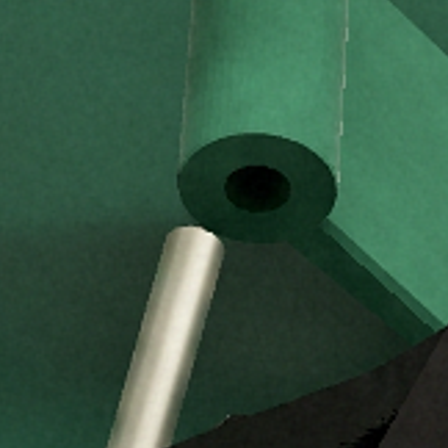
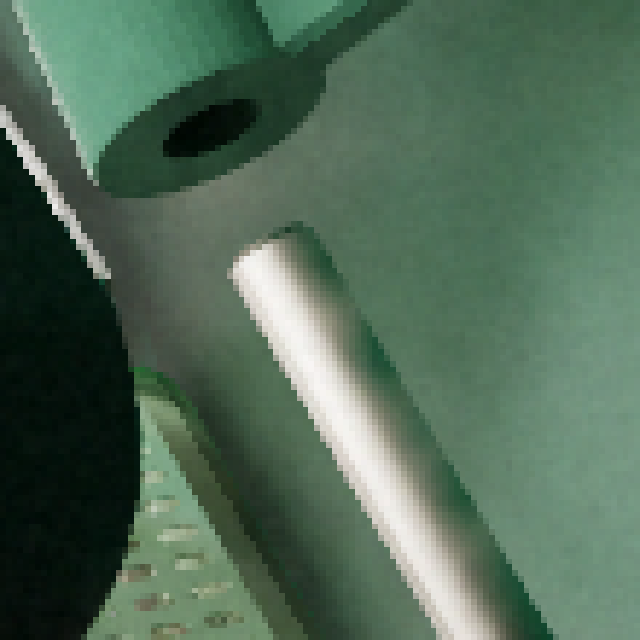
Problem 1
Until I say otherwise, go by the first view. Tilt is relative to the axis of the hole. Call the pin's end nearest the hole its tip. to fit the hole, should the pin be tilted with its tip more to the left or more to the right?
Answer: left
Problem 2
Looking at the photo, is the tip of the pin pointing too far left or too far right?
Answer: It's pointing too far right.
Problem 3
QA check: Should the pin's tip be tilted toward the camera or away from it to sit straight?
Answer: The tip should be tilted 7° away from the camera.
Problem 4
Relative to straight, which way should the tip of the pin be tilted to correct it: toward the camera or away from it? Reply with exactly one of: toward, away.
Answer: away
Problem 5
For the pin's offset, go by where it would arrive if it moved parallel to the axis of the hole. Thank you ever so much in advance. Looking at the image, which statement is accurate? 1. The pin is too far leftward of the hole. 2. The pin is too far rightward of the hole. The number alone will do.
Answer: 1
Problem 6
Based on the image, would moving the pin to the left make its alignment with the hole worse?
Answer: Yes
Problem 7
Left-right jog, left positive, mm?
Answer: -5.8 mm
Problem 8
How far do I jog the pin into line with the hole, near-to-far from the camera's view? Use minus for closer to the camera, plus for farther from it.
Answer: -1.9 mm
